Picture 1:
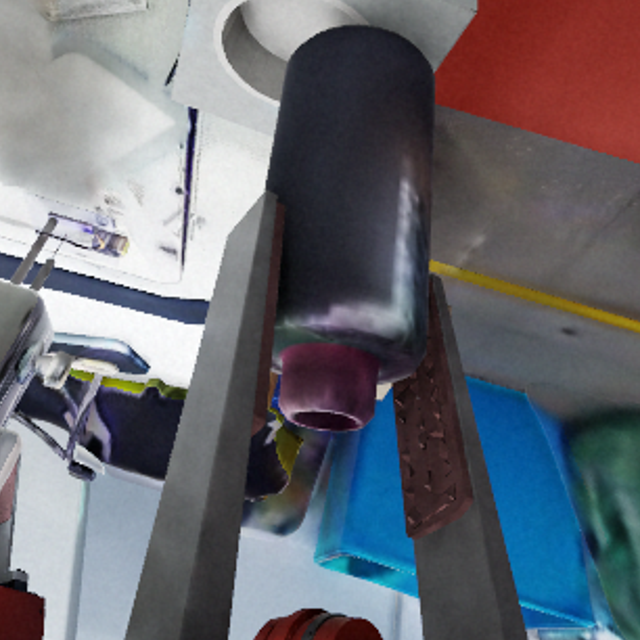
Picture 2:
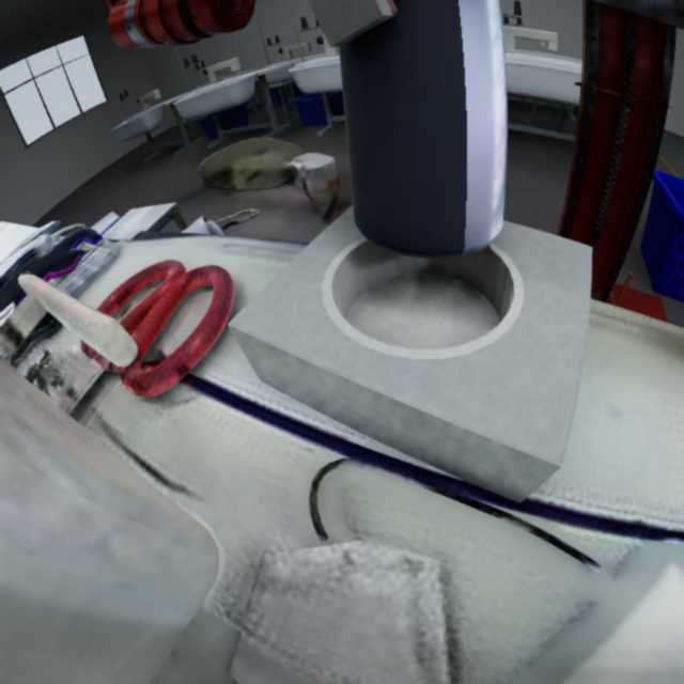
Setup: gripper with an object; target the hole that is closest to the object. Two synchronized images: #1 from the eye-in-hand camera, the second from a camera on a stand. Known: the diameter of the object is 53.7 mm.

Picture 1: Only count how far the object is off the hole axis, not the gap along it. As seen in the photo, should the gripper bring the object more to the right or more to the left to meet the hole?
It should bring it more to the left.
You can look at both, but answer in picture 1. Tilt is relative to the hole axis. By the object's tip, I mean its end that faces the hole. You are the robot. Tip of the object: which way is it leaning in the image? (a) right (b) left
b
